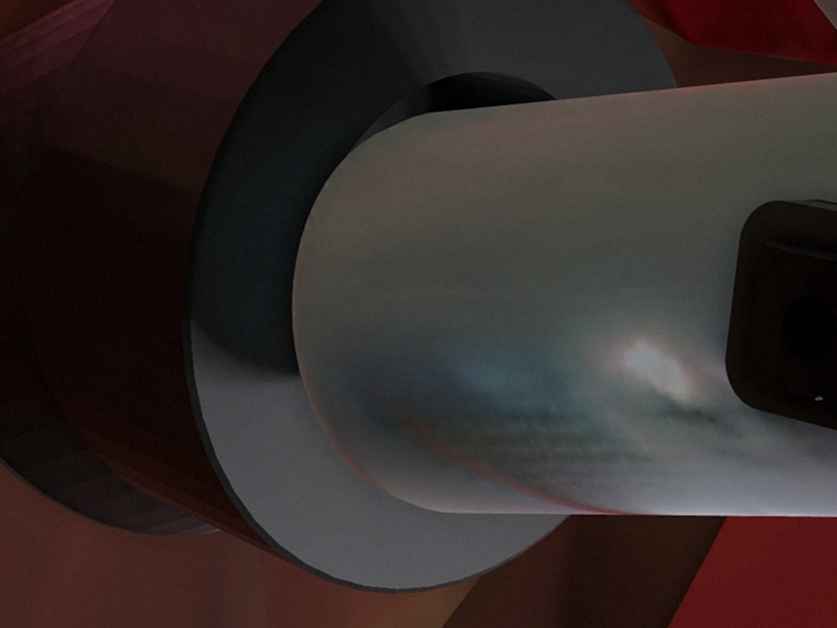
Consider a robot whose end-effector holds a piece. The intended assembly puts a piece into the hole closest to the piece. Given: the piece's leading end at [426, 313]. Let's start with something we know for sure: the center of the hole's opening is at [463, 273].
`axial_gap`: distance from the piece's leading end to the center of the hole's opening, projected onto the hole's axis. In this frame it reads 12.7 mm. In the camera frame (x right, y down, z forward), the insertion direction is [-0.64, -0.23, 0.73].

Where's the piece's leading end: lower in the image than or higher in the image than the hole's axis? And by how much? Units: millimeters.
Lower, 6.9 mm

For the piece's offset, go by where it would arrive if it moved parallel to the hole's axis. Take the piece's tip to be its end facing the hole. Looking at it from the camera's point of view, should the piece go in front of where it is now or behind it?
behind

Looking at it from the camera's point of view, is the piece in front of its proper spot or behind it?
front

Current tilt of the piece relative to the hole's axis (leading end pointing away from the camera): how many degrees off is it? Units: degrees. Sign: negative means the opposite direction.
-1
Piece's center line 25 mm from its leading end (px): [564, 307]
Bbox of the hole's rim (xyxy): [300, 72, 610, 468]
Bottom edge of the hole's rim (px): [400, 465]
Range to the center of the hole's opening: 36.0 cm
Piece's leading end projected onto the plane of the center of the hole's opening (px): [368, 294]
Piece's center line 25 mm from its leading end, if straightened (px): [550, 355]
